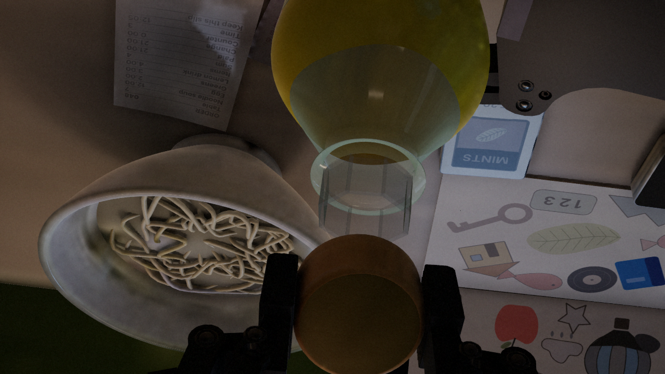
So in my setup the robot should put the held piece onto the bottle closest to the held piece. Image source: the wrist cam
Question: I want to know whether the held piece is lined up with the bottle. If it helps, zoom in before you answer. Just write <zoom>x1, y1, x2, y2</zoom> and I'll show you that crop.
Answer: <zoom>210, 104, 480, 374</zoom>
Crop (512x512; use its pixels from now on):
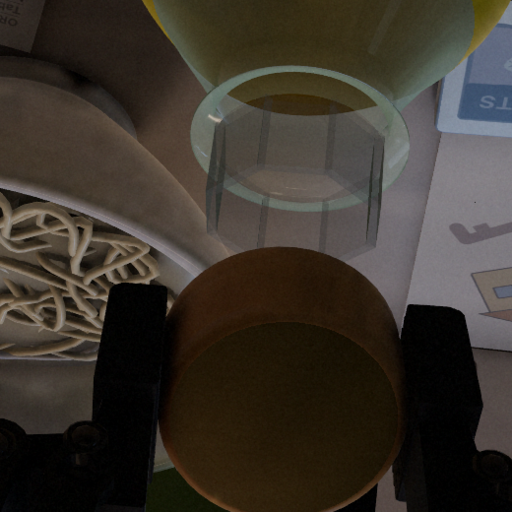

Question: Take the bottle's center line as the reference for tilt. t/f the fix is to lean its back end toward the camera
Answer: false

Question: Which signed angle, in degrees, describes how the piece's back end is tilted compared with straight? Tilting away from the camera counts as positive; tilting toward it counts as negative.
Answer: -29°

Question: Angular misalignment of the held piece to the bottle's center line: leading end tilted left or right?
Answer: left

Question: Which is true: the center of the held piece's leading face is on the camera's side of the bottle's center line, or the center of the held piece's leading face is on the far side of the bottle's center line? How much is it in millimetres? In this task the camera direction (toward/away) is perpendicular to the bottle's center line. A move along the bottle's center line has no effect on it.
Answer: 0 mm
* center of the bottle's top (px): (292, 219)
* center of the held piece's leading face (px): (279, 353)
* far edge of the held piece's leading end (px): (274, 454)
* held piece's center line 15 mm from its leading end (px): (283, 416)
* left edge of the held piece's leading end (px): (159, 345)
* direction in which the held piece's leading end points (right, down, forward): [0.00, -0.38, 0.92]
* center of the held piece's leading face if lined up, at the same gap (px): (279, 351)
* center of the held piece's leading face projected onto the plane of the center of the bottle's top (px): (292, 221)
